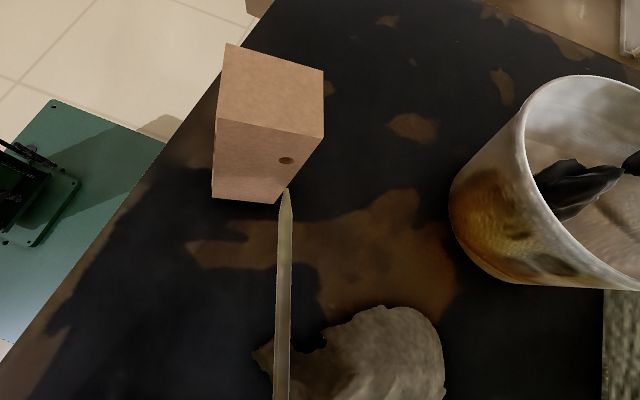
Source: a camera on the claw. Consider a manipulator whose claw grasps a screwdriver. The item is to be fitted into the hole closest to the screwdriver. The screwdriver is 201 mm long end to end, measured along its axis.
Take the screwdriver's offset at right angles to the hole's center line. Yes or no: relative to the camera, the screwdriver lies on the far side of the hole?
Yes
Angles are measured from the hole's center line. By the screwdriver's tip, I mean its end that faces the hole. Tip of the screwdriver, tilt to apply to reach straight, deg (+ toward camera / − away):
-2°
